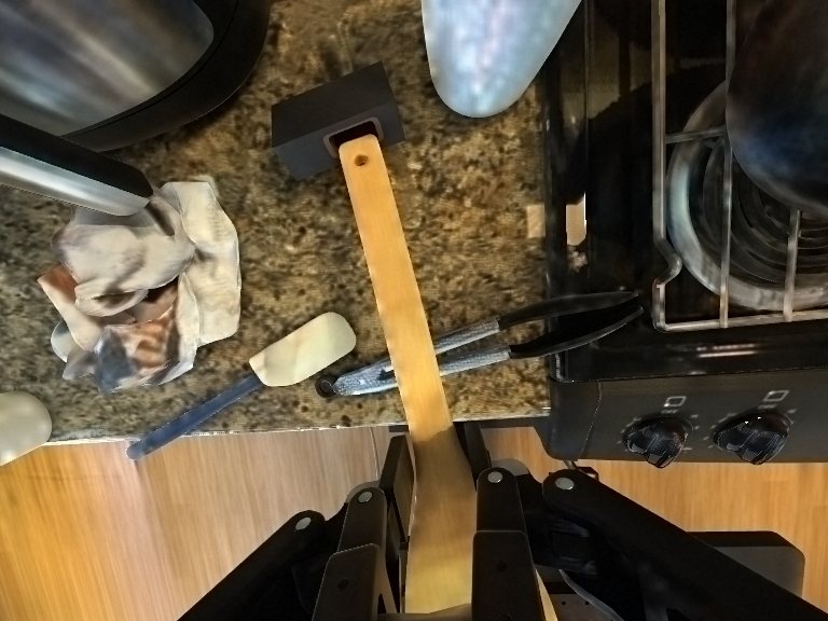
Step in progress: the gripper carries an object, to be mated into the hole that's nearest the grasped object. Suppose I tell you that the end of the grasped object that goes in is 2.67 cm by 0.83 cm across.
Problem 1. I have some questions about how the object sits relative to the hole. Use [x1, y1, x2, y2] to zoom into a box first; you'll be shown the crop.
[260, 60, 450, 250]
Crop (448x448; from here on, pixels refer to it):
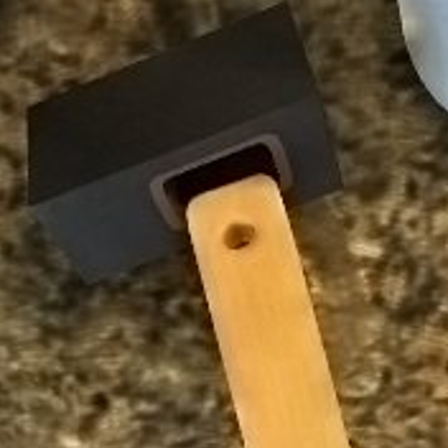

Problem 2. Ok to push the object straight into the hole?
Not yet. Swing the object's tail end 9° towards the camera, pivoting on its leading end. Then push it straight in.

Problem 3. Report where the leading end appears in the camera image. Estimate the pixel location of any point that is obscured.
(230,193)

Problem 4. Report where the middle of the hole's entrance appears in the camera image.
(222,184)

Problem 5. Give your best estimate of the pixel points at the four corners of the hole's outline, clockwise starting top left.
(158,181), (267,139), (283,186), (181,225)

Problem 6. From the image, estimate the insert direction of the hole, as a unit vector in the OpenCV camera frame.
[-0.23, -0.87, 0.43]

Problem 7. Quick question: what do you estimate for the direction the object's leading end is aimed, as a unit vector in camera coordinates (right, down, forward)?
[-0.25, -0.93, 0.27]

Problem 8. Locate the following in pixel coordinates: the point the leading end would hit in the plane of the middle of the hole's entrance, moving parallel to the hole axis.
(228,184)
